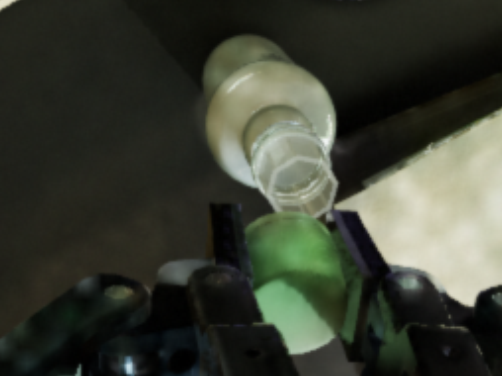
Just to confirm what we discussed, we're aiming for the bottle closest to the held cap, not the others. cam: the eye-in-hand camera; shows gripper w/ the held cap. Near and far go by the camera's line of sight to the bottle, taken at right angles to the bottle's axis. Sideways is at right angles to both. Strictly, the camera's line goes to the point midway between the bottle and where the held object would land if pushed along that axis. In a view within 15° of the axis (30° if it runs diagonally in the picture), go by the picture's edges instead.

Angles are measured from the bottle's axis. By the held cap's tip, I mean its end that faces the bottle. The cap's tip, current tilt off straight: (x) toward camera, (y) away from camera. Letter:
x

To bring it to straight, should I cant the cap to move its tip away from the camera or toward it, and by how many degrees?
Tip away from the camera, 9.7°

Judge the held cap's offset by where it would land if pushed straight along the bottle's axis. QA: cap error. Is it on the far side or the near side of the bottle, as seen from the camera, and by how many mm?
Far side, 1.6 mm

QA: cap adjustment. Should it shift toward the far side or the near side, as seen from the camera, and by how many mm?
Near side, 1.6 mm

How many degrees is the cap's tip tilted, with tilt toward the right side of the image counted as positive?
5.2°

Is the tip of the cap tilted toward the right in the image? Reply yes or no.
yes

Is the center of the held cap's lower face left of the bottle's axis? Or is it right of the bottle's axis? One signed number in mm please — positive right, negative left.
-10.7

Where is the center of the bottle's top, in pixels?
(302, 189)

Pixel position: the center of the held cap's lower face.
(283, 253)

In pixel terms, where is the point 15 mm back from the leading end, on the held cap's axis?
(290, 293)

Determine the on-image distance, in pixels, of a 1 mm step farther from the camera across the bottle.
3.3

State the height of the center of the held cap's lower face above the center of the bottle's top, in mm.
28.7

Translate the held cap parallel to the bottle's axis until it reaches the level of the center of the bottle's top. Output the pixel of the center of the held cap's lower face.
(269, 209)
